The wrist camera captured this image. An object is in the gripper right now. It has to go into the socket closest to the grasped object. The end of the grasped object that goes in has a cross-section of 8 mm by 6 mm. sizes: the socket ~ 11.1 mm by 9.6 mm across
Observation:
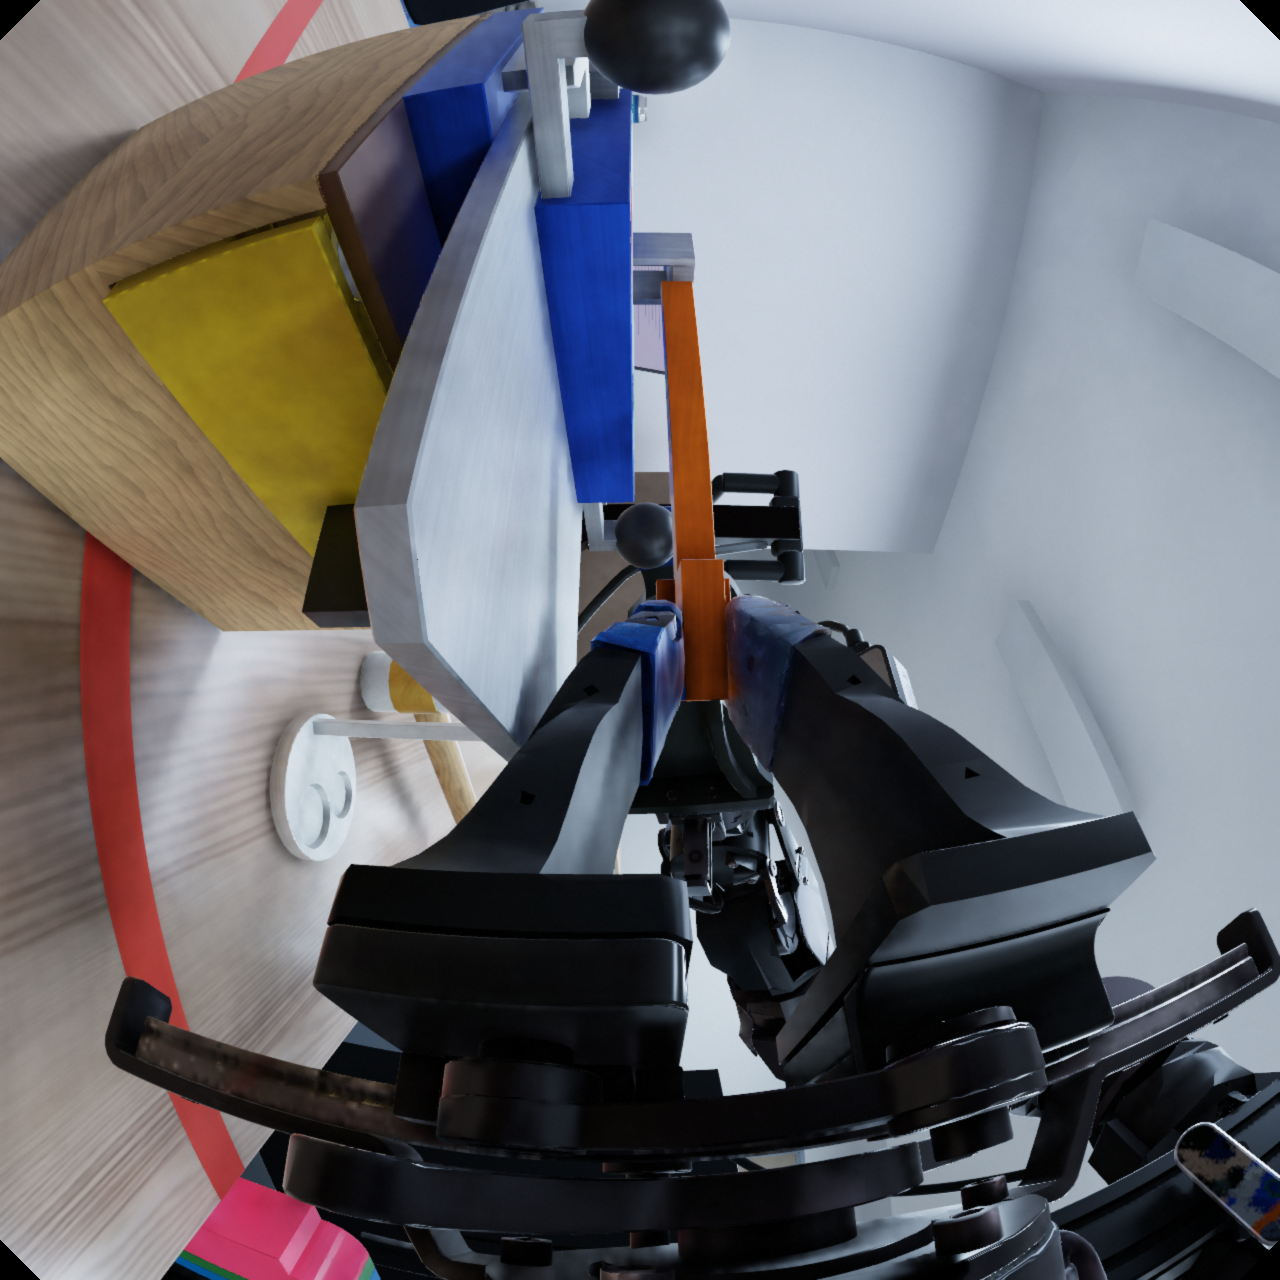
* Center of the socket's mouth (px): [647, 281]
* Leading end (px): [676, 286]
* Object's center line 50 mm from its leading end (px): [687, 458]
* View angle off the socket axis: 35°
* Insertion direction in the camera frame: [-0.01, -0.93, 0.37]
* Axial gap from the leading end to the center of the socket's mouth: 3.4 mm
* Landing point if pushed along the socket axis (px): [675, 278]
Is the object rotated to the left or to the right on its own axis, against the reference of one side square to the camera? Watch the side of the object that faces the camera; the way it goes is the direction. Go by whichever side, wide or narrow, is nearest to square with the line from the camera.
Right
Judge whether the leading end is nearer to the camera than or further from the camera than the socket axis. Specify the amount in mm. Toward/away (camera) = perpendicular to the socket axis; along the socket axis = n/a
Nearer, 0.6 mm
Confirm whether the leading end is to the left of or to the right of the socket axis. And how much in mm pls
Right, 7.3 mm
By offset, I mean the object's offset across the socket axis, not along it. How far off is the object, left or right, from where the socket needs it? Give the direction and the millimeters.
7.3 mm right
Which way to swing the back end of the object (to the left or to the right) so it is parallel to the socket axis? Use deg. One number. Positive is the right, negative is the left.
0
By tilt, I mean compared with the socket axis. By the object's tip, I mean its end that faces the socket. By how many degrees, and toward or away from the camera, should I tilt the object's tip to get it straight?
16 degrees, away from the camera.
